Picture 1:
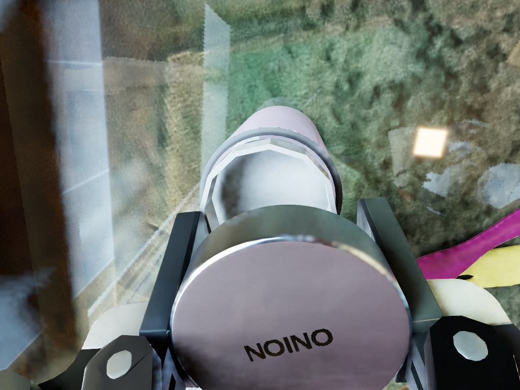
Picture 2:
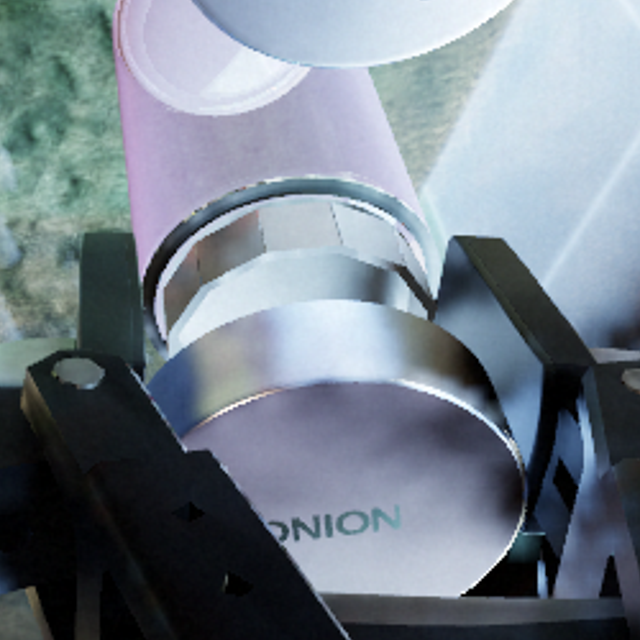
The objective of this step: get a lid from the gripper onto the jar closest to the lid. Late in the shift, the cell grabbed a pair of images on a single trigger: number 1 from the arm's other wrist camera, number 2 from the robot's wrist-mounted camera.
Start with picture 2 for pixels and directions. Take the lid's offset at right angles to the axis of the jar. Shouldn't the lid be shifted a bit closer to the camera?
No
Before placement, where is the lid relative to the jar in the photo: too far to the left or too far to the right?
It's too far to the left.
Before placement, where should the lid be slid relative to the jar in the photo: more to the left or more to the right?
It should be slid more to the right.
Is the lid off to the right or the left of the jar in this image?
The left
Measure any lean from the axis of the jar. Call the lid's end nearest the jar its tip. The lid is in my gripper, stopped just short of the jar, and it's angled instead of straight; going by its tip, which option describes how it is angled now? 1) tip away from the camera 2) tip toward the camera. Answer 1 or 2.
1
